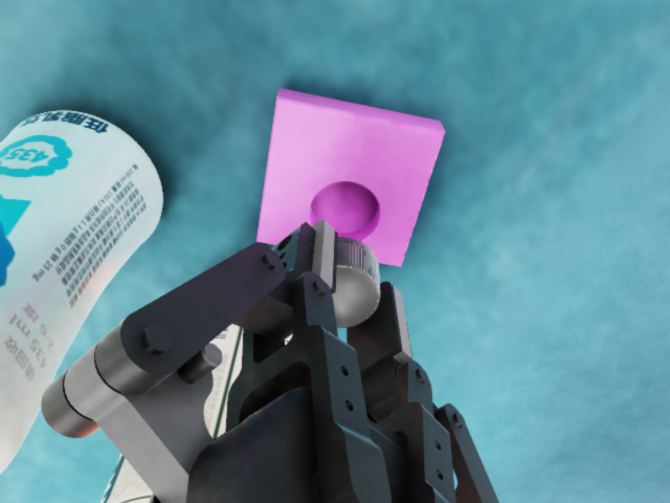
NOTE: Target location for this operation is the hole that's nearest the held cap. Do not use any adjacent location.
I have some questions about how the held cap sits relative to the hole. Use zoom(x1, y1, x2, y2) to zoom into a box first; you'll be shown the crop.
zoom(250, 150, 470, 370)
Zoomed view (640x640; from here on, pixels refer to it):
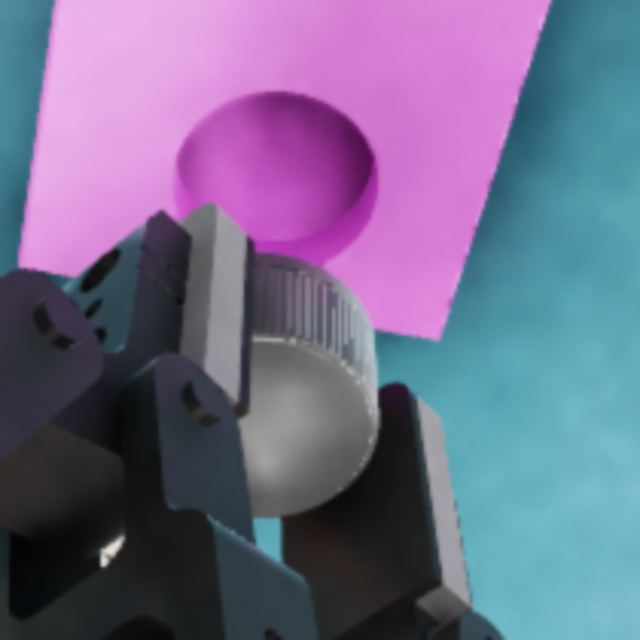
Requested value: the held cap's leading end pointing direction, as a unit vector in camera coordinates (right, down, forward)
[0.03, -0.57, 0.82]
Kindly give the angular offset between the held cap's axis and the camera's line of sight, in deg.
37
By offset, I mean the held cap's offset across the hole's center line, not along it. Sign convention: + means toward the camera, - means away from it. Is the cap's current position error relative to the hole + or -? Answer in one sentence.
The error is -.
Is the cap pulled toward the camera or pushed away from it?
pushed
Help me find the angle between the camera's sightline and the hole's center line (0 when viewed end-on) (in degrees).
28
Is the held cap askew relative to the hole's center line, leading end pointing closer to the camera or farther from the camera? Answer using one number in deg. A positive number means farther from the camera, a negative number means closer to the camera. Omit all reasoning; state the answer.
-2
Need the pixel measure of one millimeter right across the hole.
6.6
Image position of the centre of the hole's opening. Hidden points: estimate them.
(275, 186)
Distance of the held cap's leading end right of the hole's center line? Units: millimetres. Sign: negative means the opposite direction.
-2.5
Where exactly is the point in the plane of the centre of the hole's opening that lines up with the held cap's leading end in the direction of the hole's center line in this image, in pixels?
(259, 202)
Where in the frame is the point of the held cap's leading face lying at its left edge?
(144, 347)
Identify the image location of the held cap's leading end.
(259, 348)
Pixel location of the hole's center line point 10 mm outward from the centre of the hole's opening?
(276, 218)
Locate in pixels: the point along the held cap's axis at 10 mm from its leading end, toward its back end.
(257, 395)
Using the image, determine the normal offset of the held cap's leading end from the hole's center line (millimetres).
3.8
